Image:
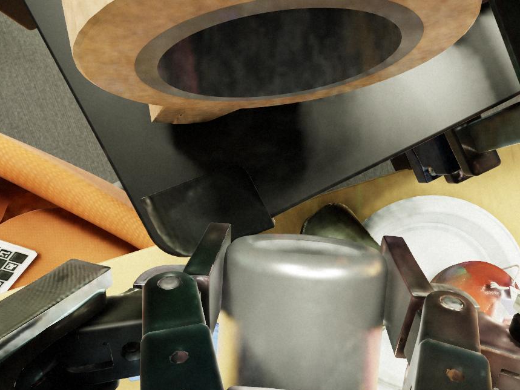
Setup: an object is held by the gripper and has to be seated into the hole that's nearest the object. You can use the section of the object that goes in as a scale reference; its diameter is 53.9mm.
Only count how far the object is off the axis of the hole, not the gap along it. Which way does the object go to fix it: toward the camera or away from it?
Toward the camera, 23.4 mm.
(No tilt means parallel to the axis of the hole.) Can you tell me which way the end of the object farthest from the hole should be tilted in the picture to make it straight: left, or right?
Right
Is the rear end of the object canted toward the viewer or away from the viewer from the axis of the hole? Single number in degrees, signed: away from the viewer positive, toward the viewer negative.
1
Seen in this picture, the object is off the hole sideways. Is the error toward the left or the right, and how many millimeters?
Toward the right, 0.7 mm
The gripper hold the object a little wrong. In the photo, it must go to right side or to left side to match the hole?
Left side
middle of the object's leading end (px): (307, 242)
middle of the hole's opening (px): (280, 65)
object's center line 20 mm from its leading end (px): (302, 301)
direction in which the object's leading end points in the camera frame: [0.08, -0.99, -0.13]
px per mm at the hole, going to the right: 4.0
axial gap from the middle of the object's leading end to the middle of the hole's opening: 49.2 mm
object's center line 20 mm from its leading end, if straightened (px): (315, 301)
